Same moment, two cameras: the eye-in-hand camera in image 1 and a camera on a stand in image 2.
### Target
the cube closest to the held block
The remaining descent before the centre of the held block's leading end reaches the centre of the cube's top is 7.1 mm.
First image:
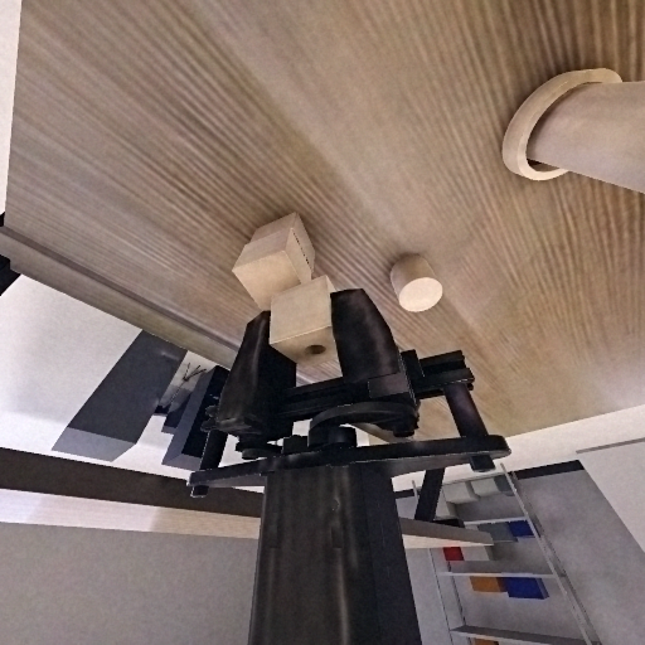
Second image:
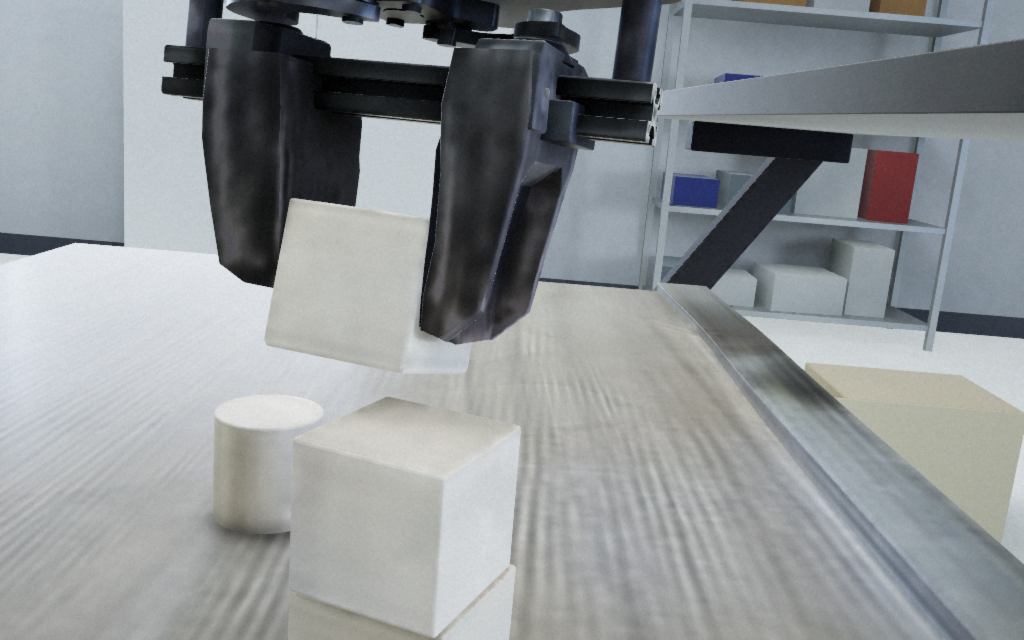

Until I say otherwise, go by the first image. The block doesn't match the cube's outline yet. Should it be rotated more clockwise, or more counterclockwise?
It should be rotated more clockwise.
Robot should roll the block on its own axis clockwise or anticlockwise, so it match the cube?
clockwise
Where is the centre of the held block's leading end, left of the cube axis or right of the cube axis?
Right
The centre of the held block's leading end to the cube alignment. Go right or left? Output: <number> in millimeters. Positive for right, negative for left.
-20.9
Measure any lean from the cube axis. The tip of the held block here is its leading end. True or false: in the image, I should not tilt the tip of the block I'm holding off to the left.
True
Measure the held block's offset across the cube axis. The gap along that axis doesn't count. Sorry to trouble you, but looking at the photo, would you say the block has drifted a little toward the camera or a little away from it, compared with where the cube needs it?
away
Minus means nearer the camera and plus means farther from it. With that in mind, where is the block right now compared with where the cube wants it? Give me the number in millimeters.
+0.8 mm
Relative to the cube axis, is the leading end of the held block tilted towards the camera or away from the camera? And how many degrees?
Towards, 11.2°
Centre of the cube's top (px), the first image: [272, 285]
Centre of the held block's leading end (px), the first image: [311, 302]
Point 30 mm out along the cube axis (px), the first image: [261, 326]
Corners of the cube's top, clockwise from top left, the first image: [230, 270], [284, 250], [310, 299], [263, 313]
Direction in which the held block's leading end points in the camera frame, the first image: [-0.08, -0.83, 0.55]
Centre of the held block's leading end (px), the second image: [370, 360]
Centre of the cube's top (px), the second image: [412, 430]
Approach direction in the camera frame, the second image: [-0.08, 0.97, 0.21]
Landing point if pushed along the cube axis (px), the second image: [368, 396]
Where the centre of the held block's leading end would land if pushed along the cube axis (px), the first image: [312, 293]
